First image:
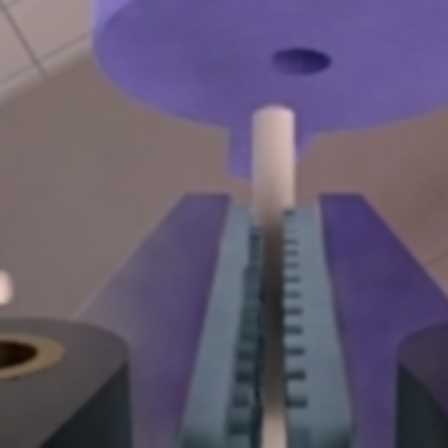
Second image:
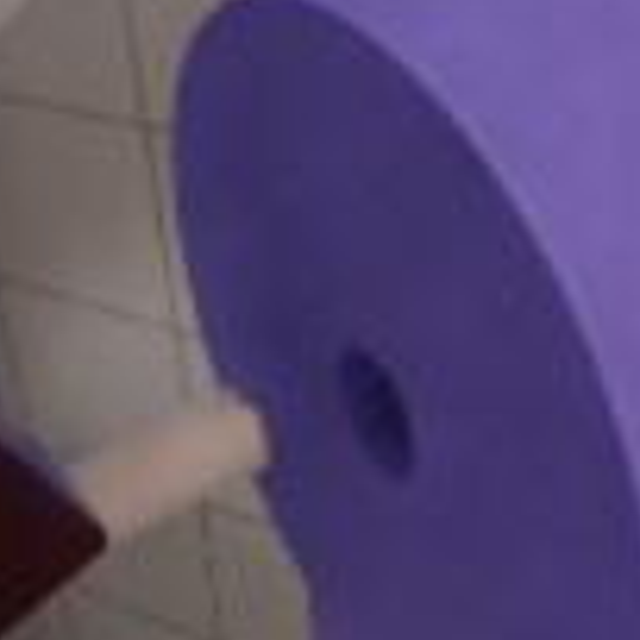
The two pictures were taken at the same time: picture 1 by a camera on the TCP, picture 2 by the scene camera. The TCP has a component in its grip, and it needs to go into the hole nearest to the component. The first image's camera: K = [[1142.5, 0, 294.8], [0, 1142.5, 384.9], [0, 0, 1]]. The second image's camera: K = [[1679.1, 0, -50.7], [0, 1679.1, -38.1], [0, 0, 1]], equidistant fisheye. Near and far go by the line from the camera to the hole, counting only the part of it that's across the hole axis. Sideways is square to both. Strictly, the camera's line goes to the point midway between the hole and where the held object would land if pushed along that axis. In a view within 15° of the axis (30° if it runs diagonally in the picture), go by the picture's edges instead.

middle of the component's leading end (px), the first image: (273, 109)
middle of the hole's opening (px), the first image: (298, 62)
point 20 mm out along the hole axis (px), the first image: (299, 249)
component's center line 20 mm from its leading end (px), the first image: (274, 302)
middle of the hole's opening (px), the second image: (374, 413)
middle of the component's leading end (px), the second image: (253, 425)
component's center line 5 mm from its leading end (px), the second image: (160, 472)
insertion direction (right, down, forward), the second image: [0.92, -0.29, 0.25]
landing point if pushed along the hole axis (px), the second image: (345, 384)
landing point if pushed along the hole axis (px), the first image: (273, 62)

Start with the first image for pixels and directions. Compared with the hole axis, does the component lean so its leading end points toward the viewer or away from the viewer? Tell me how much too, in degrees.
5 degrees toward

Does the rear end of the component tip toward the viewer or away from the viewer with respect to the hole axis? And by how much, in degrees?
5 degrees away

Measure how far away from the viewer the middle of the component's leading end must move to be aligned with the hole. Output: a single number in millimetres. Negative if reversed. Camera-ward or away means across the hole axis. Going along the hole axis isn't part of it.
0.0

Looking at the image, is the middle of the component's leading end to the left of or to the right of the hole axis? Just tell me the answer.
left

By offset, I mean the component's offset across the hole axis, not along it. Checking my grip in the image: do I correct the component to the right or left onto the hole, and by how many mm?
Right, 2.6 mm
